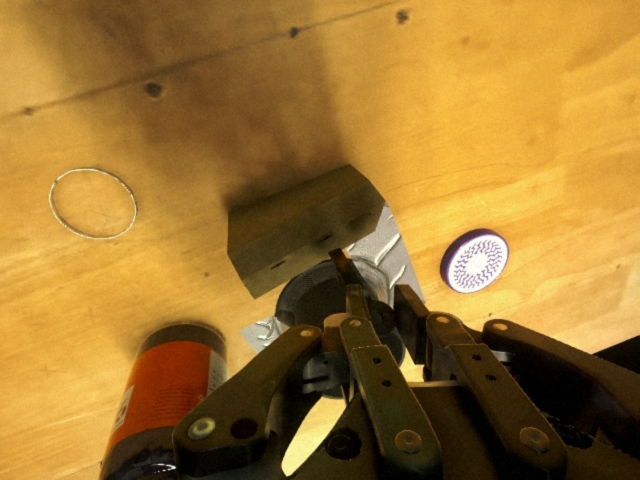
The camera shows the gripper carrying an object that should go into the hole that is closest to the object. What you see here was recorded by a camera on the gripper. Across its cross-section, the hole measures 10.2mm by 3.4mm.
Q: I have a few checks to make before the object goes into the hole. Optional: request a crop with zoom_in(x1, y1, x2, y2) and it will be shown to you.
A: zoom_in(290, 200, 390, 300)
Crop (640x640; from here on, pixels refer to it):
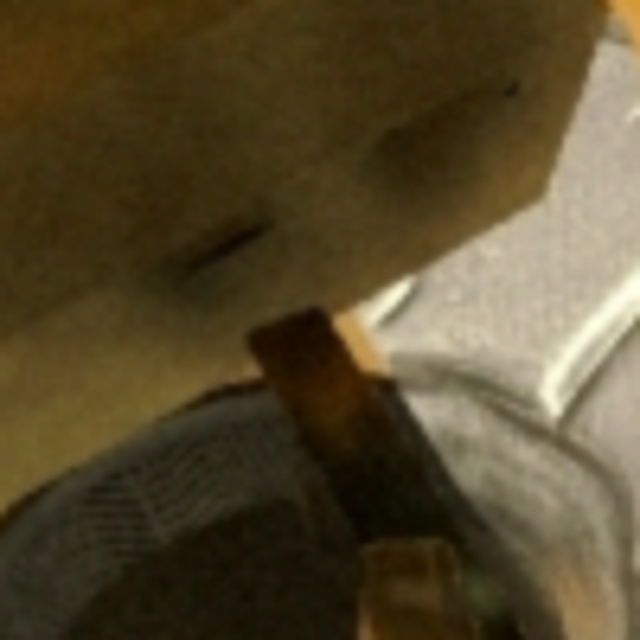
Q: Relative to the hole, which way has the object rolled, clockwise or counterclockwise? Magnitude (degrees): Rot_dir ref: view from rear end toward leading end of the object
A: Unclear from this view: probably between 25 deg clockwise and 8 deg counterclockwise. I'd look again from closer, or from another side.
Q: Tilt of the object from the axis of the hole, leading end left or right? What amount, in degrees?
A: 2 deg right
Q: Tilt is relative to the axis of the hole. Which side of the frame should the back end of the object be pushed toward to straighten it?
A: Right
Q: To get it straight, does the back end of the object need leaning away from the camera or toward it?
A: Away from the camera
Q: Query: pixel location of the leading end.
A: (281, 318)
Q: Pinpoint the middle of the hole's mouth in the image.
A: (228, 247)
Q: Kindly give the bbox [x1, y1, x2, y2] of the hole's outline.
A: [182, 218, 273, 278]
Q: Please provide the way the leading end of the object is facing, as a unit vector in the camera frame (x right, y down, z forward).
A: [-0.43, -0.72, 0.54]
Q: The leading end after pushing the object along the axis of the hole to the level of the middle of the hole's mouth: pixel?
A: (226, 238)
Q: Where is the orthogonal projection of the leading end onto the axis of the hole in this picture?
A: (282, 326)
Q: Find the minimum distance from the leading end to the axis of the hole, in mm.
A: 2.4
